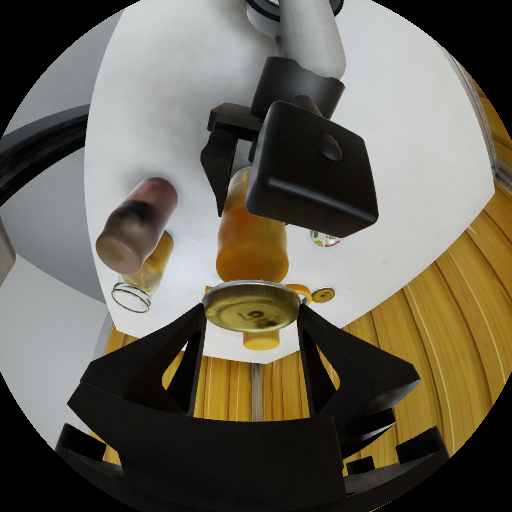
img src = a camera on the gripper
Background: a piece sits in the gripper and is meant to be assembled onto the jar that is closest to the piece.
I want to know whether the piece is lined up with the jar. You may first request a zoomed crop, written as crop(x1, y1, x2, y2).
crop(170, 200, 310, 340)
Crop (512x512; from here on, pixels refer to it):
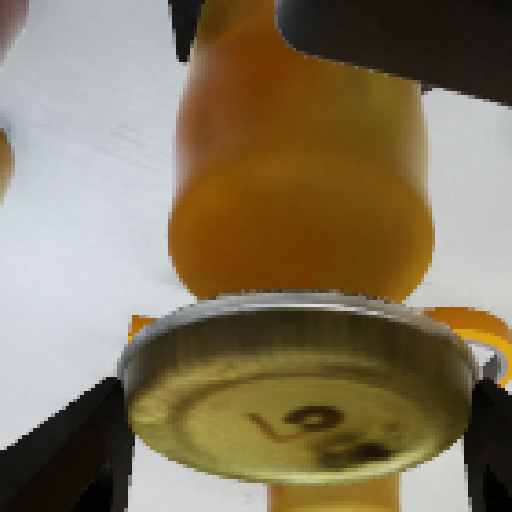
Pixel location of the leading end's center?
(298, 383)
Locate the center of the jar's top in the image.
(301, 268)
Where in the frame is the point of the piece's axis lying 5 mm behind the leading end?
(298, 411)
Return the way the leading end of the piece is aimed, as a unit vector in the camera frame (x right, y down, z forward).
[0.00, -0.76, 0.65]
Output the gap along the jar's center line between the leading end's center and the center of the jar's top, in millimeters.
26.3 mm
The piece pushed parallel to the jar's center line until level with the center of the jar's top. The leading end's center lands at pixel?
(298, 260)
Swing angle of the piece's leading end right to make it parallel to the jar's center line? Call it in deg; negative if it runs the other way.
-1
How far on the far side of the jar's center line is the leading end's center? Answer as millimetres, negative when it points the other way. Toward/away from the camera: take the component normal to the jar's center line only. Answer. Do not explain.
-2.2
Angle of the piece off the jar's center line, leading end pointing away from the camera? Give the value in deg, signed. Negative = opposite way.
-4
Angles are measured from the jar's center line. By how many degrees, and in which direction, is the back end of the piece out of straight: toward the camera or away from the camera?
4°, away from the camera
